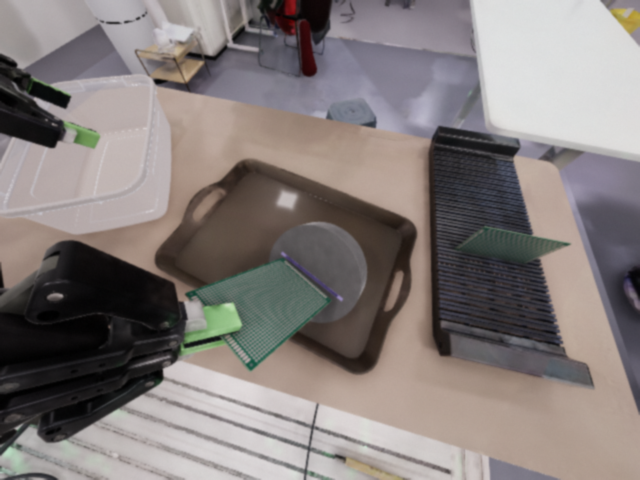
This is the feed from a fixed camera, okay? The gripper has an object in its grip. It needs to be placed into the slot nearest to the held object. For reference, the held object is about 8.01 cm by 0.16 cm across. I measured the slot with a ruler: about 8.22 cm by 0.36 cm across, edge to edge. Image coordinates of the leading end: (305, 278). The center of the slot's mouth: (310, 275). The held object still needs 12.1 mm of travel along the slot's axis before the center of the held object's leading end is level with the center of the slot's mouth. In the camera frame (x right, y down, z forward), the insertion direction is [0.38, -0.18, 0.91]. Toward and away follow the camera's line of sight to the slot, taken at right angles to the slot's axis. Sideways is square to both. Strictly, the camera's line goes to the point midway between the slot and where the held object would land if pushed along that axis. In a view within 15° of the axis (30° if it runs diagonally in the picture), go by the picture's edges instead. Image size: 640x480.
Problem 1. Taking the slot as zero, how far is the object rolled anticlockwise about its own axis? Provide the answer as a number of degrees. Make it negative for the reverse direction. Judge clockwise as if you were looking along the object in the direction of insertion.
+1
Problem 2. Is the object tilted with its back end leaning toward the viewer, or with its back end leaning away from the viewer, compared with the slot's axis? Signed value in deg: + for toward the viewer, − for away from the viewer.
-5
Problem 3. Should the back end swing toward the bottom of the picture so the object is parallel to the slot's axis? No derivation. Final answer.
yes
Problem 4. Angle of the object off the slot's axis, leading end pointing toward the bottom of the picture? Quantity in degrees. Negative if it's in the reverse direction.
+5
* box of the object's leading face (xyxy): [282, 257, 331, 301]
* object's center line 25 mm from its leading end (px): (293, 285)
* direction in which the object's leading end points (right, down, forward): [0.50, -0.16, 0.85]
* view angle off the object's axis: 39 degrees
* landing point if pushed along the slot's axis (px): (310, 275)
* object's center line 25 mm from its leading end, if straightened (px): (295, 286)
